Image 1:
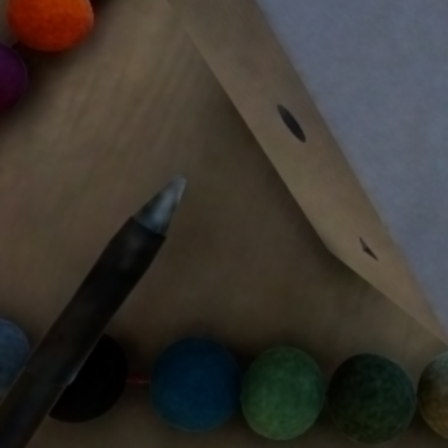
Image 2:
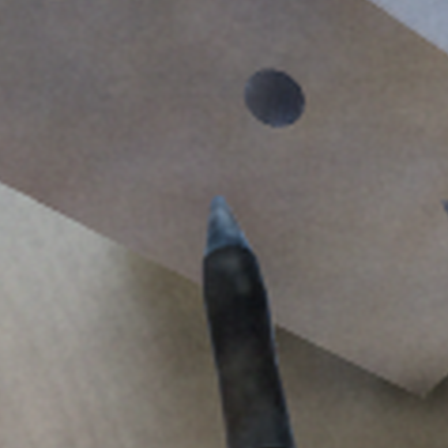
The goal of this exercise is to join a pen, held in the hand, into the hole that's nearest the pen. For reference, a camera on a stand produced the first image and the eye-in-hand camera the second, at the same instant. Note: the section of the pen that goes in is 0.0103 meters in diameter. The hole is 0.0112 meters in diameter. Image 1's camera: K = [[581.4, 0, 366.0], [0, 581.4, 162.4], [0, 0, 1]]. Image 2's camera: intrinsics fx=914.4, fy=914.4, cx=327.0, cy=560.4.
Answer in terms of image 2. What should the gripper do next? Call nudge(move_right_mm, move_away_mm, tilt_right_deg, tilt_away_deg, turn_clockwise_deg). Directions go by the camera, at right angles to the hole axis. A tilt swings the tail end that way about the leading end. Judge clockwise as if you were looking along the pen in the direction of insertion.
nudge(4.1, -1.5, -22, -2, 0)
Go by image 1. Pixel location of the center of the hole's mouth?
(291, 123)
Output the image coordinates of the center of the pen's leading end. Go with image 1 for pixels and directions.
(182, 177)
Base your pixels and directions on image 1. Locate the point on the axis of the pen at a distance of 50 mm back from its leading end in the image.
(50, 373)
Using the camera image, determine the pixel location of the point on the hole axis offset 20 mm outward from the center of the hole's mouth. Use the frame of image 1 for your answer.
(222, 172)
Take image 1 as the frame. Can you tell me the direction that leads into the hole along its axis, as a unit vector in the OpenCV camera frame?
[0.76, -0.58, 0.29]
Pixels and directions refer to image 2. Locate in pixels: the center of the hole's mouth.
(274, 99)
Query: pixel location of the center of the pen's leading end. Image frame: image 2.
(217, 200)
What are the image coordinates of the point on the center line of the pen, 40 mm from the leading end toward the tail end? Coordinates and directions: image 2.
(257, 408)
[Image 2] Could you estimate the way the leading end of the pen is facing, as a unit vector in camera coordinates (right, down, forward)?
[-0.19, -0.92, 0.34]
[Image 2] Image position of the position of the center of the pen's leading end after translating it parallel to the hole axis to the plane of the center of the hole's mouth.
(250, 96)
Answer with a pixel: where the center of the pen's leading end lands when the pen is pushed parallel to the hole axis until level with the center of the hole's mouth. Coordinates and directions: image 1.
(280, 109)
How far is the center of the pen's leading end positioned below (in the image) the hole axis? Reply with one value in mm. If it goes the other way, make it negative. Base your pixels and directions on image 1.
-4.3
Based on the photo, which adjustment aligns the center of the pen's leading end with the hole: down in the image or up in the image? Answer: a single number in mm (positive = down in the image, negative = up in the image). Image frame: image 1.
+4.3
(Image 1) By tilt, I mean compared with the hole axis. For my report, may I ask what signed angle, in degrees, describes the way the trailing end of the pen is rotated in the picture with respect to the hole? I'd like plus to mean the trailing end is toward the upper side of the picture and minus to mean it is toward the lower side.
-21°
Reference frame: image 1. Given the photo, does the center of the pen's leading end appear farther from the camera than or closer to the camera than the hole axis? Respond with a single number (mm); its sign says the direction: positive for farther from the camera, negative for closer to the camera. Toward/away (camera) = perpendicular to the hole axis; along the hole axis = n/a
+0.8
